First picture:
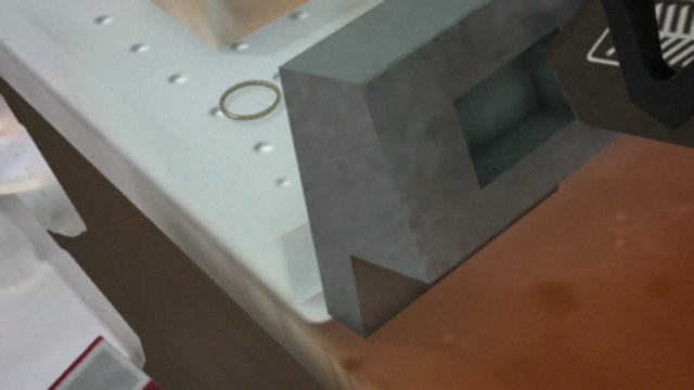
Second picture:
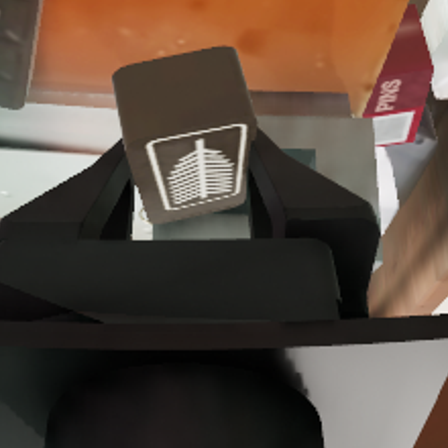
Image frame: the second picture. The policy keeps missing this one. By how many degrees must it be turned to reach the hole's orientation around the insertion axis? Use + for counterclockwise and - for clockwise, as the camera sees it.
-14°
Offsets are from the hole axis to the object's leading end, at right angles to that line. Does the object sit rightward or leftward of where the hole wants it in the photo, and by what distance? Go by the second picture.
Leftward, 26.4 mm
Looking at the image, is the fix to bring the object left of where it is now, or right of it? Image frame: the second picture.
The fix is to bring it right.
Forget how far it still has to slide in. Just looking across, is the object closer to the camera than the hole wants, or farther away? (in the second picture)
closer
